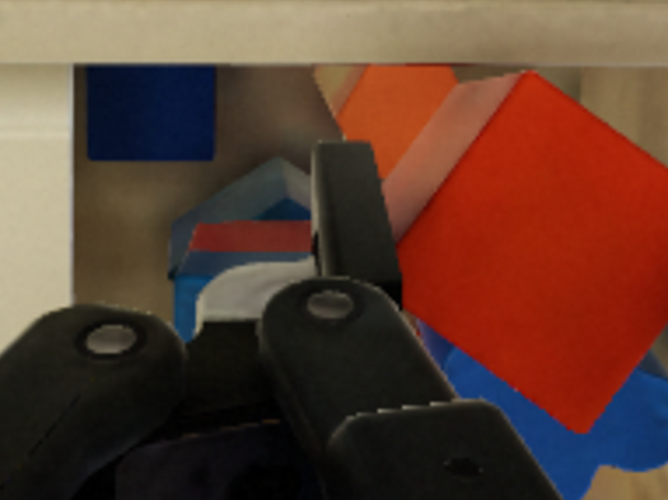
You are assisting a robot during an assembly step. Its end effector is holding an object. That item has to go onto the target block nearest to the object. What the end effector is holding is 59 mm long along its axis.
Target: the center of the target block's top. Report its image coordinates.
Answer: (407, 119)

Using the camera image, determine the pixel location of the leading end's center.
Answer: (479, 215)

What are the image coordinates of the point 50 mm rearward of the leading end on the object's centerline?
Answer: (547, 244)

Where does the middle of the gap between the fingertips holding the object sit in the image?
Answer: (527, 213)

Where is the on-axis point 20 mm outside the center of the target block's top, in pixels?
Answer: (423, 141)

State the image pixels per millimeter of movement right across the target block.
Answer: 5.2

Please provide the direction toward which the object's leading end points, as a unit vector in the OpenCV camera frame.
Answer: [0.03, 0.02, 1.00]

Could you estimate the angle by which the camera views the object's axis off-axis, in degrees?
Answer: 10°

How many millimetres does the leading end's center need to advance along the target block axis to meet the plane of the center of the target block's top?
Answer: Hard to tell when looking along the axis: probably 47 to 76 mm. A look from the side would help.

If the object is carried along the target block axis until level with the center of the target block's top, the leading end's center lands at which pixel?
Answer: (412, 125)

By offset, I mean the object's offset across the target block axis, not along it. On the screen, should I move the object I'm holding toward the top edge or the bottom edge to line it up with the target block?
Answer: top

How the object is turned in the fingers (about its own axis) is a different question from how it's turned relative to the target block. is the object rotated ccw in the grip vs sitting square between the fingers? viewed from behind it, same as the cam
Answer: no

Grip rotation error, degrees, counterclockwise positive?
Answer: -35°

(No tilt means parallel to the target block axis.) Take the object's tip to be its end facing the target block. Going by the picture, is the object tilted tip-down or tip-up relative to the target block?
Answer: tip-down

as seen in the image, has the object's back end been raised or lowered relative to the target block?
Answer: it's been raised.

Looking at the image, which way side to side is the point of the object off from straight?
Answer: Right

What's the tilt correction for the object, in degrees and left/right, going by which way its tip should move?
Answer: 2° left
